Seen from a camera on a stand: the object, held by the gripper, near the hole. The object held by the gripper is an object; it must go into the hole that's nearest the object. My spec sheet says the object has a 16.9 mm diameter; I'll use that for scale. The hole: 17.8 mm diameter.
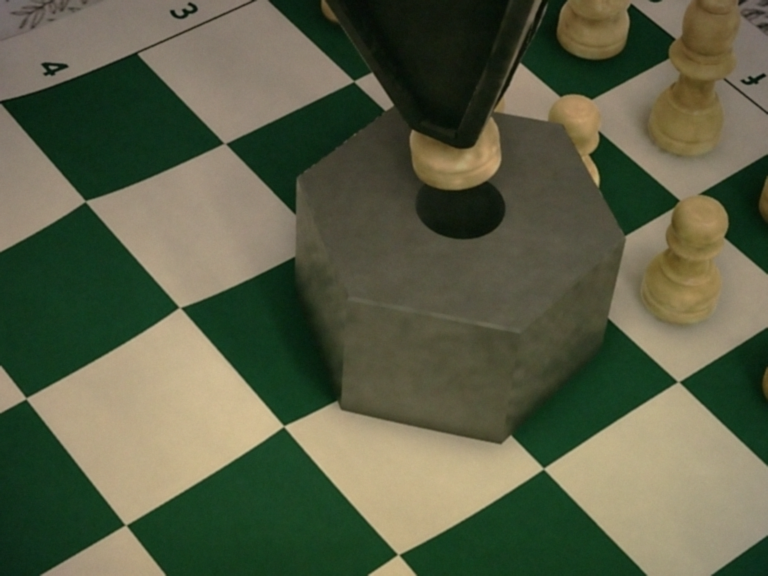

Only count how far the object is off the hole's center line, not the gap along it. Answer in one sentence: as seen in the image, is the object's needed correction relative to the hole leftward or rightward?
Its needed correction is rightward.
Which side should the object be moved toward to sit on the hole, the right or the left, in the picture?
right
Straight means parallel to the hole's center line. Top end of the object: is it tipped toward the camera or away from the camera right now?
away
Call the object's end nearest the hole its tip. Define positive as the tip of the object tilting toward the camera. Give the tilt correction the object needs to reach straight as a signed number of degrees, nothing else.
-2
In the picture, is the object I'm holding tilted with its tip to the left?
No
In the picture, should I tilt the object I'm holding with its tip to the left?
Yes
